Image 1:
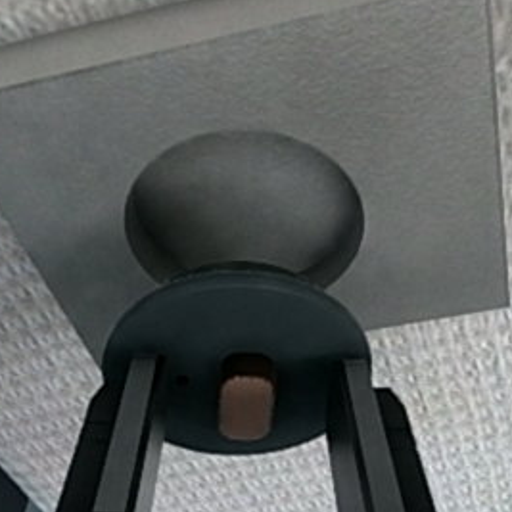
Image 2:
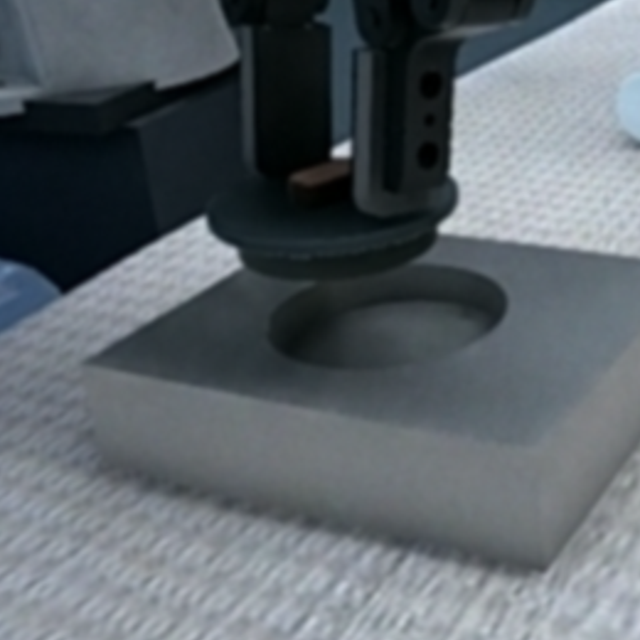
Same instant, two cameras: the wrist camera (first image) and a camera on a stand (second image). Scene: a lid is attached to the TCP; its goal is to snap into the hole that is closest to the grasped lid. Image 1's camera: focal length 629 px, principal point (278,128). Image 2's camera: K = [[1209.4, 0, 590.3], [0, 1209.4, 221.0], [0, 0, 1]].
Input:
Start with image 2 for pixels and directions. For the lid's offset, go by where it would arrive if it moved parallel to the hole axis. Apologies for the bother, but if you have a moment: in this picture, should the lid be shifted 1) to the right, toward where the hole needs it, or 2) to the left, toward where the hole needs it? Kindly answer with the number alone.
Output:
1
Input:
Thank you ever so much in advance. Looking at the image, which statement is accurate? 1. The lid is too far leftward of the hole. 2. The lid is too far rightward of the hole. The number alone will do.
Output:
1
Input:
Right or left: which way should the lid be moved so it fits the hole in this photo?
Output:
right
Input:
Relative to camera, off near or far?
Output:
Near
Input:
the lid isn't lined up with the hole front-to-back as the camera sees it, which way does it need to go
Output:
back, away from the camera
